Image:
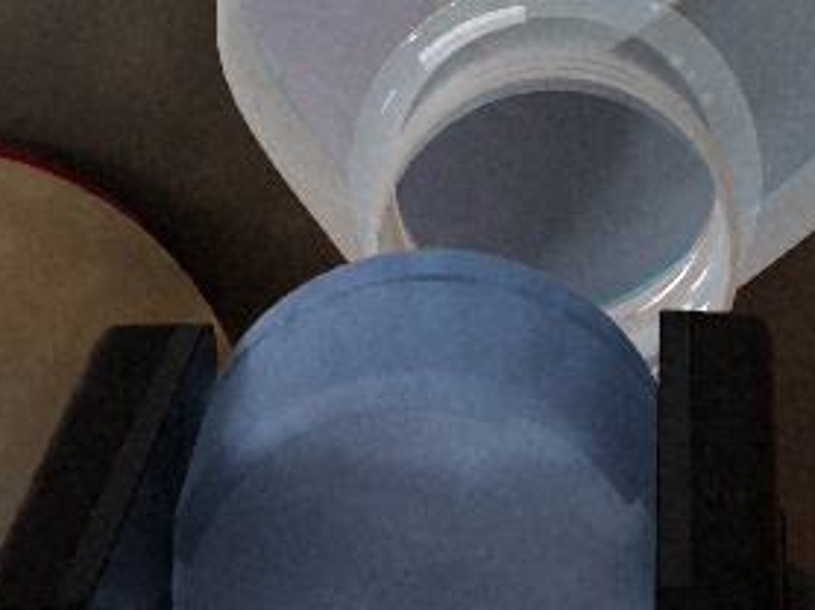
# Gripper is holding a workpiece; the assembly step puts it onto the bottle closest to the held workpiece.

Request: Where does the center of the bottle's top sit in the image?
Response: [553, 259]
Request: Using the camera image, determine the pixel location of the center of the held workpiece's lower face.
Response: [437, 465]
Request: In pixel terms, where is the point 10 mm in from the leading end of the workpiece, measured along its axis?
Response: [424, 560]
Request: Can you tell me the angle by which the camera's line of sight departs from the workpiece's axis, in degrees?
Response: 32.6
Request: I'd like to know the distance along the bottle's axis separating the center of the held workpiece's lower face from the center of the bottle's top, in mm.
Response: 17.4
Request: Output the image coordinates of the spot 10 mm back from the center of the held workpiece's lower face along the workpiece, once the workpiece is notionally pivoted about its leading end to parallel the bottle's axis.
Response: [428, 543]
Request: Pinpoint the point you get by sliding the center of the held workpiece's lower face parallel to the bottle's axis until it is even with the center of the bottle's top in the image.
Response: [451, 351]
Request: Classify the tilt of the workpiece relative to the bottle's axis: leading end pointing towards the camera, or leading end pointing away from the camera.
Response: Towards
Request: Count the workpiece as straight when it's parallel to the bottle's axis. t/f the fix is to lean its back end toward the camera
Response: true
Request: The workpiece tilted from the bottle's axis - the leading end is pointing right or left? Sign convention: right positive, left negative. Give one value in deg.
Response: +1.1
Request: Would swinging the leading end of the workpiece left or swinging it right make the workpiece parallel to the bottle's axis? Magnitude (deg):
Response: 1.1° left
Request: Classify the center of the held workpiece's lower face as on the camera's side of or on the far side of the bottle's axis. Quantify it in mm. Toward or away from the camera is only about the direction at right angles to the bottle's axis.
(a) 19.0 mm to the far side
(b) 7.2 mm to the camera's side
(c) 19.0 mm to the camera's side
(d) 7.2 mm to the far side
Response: d
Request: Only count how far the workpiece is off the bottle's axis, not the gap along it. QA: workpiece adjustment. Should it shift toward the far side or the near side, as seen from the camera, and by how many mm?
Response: Near side, 7.2 mm
